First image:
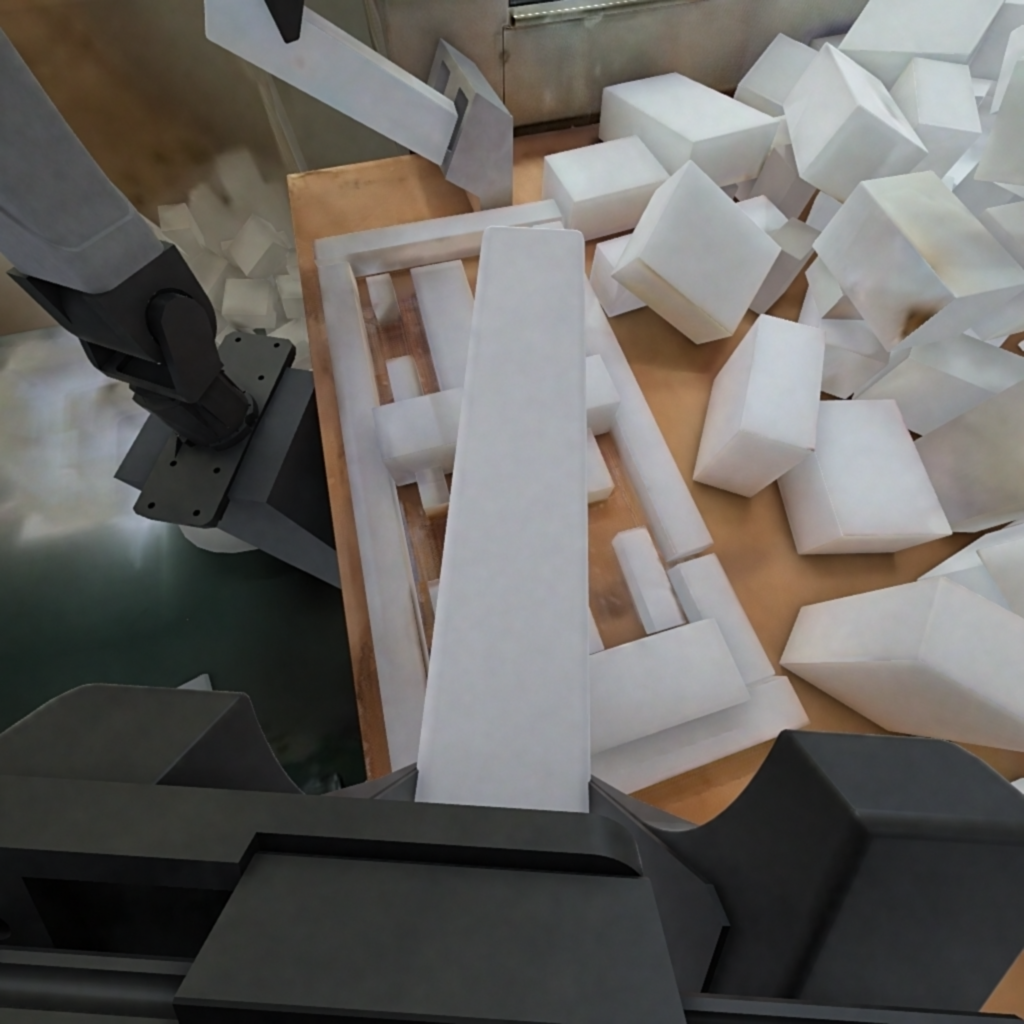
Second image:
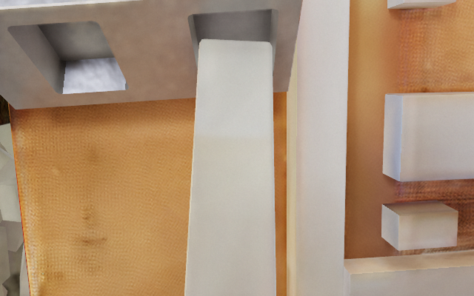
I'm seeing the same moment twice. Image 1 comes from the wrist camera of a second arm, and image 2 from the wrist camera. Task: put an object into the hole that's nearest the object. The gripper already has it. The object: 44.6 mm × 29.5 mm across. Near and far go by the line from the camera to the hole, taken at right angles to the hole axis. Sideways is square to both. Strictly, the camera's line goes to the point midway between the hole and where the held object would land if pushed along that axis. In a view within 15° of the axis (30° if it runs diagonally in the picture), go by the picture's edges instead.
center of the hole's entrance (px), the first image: (453, 124)
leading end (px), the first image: (447, 135)
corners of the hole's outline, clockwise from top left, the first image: (459, 85), (469, 101), (447, 161), (439, 145)
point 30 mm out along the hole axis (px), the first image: (425, 106)
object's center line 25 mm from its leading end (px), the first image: (423, 121)
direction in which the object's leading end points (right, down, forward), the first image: [0.84, 0.06, 0.54]
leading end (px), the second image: (233, 68)
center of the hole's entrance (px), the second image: (235, 51)
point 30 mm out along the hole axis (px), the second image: (239, 113)
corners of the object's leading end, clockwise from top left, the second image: (199, 36), (272, 40), (260, 94), (202, 91)
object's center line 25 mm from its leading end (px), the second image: (232, 118)
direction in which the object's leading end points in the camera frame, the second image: [0.02, -0.93, 0.38]
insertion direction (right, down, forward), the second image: [-0.06, -0.91, 0.40]
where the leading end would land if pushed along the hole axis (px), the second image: (233, 65)
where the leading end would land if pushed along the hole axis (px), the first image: (449, 136)
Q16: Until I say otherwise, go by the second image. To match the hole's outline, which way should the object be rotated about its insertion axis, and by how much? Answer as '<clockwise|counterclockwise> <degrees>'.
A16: counterclockwise 5
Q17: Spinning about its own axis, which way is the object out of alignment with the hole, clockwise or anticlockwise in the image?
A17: It's out clockwise.
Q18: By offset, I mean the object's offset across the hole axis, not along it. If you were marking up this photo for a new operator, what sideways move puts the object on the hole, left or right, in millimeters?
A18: Right, 1.1 mm
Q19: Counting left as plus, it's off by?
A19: 1.1 mm
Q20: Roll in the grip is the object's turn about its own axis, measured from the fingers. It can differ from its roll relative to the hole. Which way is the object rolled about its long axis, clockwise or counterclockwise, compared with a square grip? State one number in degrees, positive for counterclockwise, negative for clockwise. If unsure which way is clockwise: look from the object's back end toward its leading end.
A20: -1
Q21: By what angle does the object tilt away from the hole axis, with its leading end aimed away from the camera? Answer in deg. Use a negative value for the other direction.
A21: -1
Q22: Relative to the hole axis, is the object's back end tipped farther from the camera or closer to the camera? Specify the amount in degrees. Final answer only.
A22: 1 degree farther
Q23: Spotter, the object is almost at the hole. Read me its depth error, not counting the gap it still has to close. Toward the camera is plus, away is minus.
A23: -10.3 mm
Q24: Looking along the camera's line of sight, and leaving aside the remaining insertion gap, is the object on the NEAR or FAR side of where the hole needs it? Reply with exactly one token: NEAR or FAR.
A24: FAR
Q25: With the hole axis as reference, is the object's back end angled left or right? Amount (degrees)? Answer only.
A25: 4 degrees left
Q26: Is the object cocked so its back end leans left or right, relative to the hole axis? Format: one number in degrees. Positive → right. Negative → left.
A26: -4
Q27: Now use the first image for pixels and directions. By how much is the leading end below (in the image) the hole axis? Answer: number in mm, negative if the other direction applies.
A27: +9.9
